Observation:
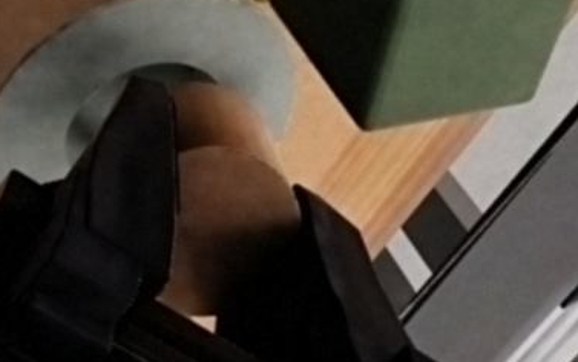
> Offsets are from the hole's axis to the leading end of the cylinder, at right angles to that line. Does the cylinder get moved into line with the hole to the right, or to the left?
left

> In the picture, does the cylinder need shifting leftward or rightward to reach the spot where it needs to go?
It needs shifting leftward.

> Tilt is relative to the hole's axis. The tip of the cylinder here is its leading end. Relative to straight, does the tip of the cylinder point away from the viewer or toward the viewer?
away

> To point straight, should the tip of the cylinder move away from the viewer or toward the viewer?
toward

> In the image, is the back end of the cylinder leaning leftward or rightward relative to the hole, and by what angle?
Leftward, 8°

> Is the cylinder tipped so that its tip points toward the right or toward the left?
Its tip points toward the right.
